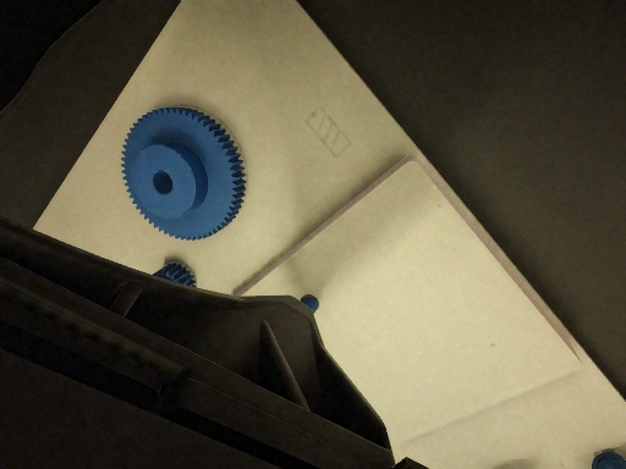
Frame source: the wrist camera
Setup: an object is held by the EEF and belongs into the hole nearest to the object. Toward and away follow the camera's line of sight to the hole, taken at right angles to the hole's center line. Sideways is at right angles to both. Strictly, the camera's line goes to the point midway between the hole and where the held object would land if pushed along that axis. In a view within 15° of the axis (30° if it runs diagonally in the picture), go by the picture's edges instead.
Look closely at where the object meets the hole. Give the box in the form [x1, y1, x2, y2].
[260, 230, 390, 360]
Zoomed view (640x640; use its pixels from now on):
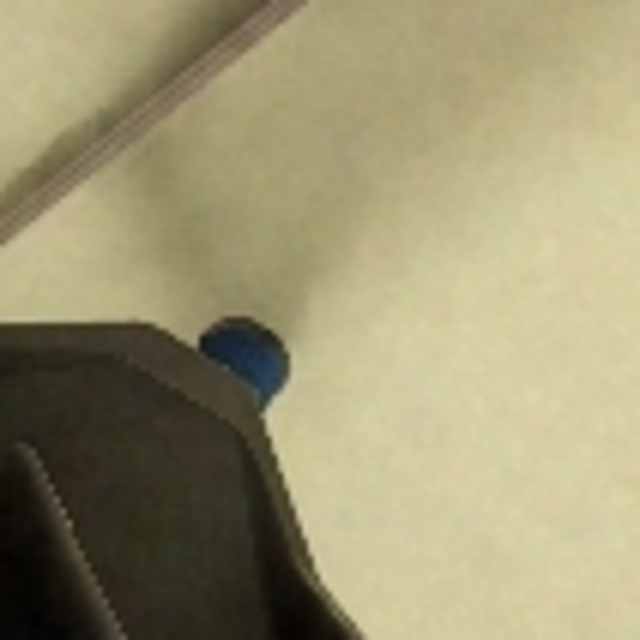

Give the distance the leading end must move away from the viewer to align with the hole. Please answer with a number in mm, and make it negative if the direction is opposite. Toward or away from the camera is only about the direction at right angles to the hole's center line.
0.4

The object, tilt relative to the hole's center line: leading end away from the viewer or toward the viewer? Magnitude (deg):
Hard to tell from this view: somewhere between 17° toward and 12° away. A closer look or another angle would help.

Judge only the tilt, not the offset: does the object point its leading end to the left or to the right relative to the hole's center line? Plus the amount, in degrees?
Hard to tell from this view: probably between 8° left and 21° right. A closer look or another angle would help.
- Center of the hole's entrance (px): (242, 361)
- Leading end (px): (239, 366)
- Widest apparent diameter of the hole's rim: 97 px
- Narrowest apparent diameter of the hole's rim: 80 px
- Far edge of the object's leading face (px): (218, 400)
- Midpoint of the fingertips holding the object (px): (128, 419)
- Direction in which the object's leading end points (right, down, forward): [0.25, -0.26, 0.93]
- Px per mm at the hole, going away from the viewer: 9.0
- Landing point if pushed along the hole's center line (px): (244, 357)
